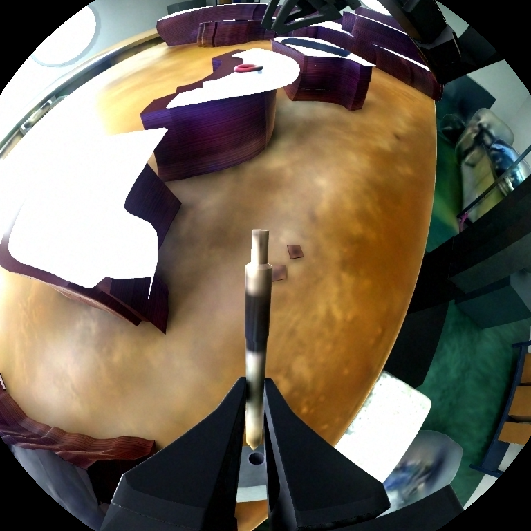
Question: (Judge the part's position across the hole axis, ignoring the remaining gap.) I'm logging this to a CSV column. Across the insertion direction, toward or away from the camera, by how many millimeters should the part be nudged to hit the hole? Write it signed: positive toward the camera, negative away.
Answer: 6.2
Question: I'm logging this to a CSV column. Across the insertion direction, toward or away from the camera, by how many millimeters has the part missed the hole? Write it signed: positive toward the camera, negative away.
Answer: -6.2
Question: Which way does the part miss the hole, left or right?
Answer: left
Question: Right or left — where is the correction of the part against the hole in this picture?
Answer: Right
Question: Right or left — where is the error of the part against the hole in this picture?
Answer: Left
